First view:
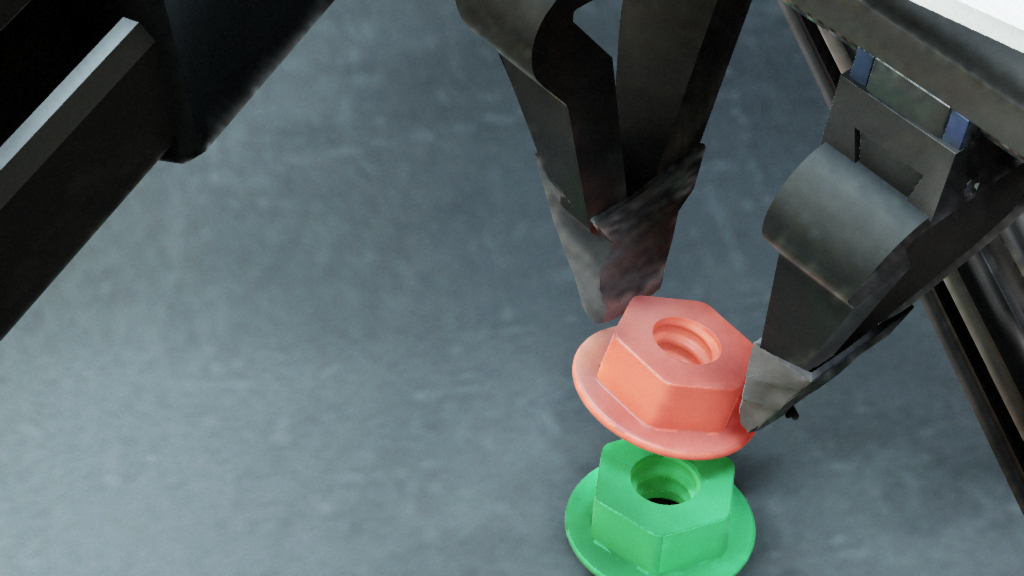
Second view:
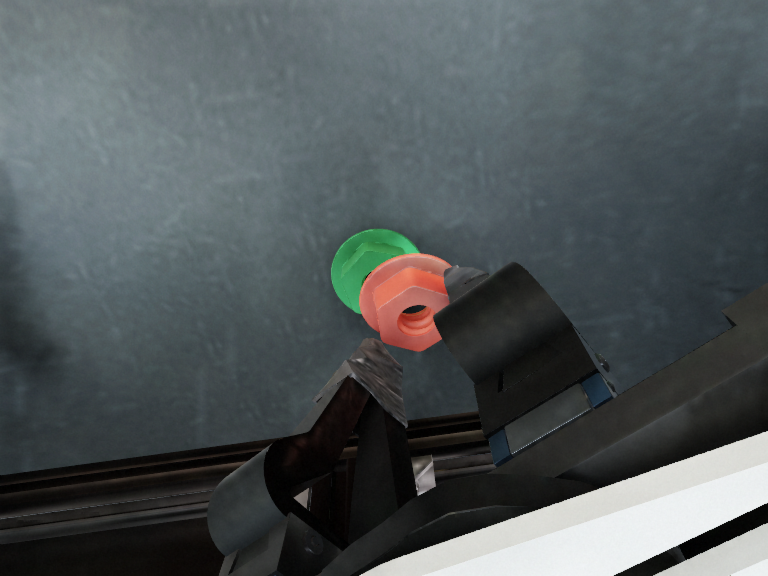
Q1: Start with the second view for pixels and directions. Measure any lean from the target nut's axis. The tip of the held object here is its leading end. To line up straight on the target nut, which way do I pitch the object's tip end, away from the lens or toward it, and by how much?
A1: Away from the lens, 14.0°
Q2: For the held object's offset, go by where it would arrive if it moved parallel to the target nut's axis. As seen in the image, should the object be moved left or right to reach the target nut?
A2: Left
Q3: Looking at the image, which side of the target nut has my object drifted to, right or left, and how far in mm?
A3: Right, 10 mm
